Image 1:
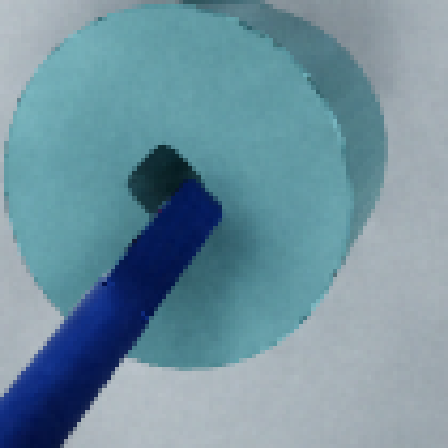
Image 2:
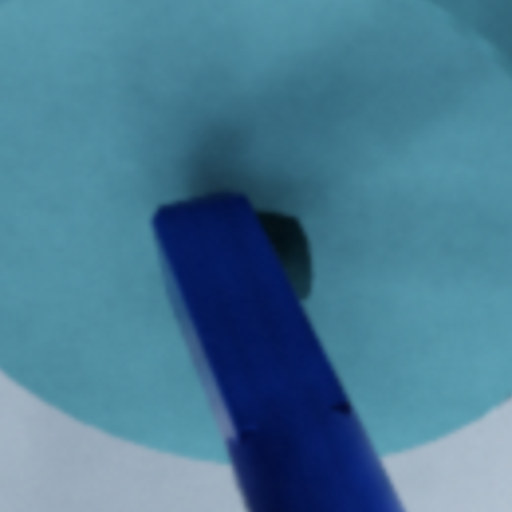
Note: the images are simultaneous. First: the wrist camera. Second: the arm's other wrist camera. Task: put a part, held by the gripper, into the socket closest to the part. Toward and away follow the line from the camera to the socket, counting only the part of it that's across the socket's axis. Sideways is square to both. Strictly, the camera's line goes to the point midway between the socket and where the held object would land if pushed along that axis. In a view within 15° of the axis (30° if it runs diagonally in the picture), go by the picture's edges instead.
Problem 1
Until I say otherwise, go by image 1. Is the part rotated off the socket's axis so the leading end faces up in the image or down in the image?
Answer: up

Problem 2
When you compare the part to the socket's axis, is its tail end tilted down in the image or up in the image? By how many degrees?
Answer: down, 13 degrees

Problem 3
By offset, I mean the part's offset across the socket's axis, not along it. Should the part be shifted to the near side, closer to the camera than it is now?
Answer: No

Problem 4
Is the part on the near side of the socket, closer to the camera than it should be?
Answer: Yes

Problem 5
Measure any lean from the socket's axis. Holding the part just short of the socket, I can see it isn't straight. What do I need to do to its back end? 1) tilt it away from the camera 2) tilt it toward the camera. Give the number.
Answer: 2

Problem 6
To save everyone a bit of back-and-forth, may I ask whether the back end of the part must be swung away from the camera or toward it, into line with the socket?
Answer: Toward

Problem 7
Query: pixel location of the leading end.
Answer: (198, 201)

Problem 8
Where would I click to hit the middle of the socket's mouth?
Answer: (165, 185)

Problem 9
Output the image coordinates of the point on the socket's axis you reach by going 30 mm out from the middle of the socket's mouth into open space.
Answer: (101, 220)

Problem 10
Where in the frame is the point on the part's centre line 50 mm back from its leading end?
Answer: (36, 414)

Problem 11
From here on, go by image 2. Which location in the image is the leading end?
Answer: (198, 228)

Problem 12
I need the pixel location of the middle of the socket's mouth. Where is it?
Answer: (247, 259)

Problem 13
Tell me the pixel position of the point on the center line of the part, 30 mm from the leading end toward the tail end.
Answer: (300, 459)

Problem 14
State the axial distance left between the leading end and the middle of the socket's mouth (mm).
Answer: 2 mm

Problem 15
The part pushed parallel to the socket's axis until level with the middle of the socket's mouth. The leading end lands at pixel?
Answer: (201, 208)

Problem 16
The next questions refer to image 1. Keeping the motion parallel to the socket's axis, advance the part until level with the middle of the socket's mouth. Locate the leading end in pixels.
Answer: (202, 198)

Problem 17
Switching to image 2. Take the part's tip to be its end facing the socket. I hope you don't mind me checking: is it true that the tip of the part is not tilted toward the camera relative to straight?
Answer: Yes

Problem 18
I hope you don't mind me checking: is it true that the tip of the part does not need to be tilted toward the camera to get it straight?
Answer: No

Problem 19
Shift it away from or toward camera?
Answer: Away

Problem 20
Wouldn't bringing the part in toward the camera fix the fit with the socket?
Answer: No
